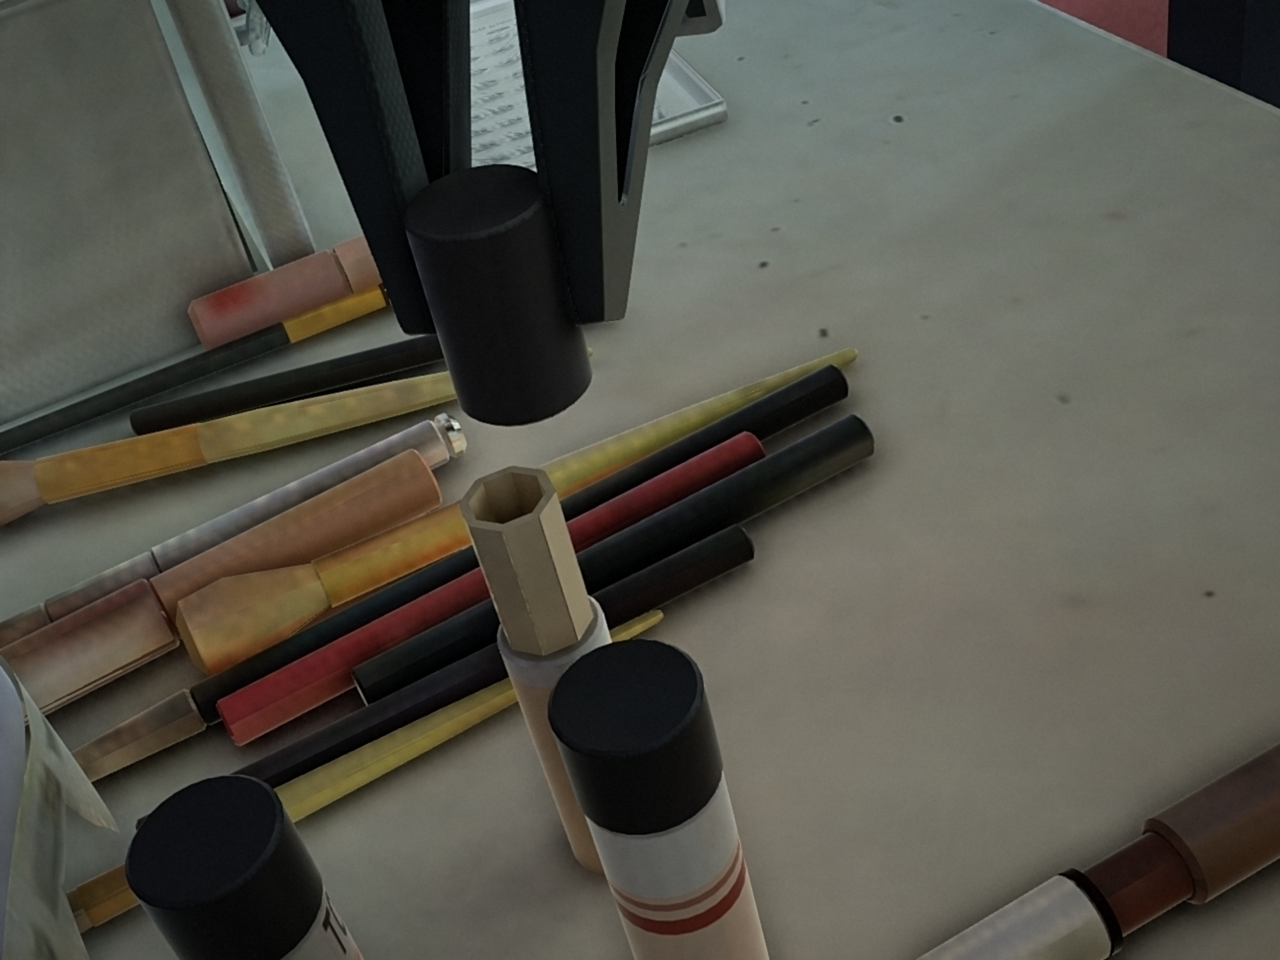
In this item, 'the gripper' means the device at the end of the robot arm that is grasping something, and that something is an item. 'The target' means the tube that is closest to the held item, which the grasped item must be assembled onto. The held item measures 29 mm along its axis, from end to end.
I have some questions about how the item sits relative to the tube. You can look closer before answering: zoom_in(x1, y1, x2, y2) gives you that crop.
zoom_in(340, 70, 820, 550)
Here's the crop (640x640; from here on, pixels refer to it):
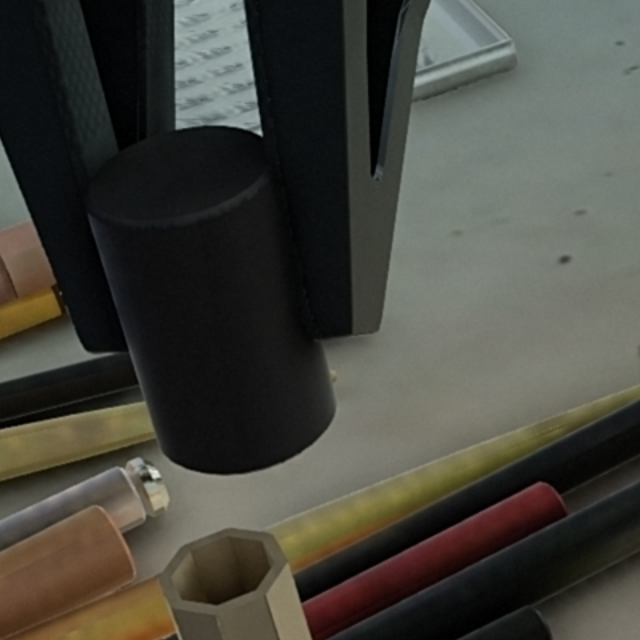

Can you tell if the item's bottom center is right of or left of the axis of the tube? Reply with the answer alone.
Right

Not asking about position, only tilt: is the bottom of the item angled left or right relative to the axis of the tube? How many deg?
1° left

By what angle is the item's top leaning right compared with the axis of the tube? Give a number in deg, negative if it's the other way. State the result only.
1

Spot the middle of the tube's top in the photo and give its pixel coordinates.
(223, 569)

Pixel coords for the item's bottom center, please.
(248, 423)

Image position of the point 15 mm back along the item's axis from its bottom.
(214, 298)

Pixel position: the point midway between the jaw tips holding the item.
(234, 342)

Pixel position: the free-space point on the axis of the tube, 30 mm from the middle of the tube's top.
(146, 337)

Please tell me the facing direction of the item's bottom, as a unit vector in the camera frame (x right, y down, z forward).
[0.17, 0.76, 0.62]

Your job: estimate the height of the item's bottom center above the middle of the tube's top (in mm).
17

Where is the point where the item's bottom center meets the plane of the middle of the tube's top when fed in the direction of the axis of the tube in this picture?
(286, 552)
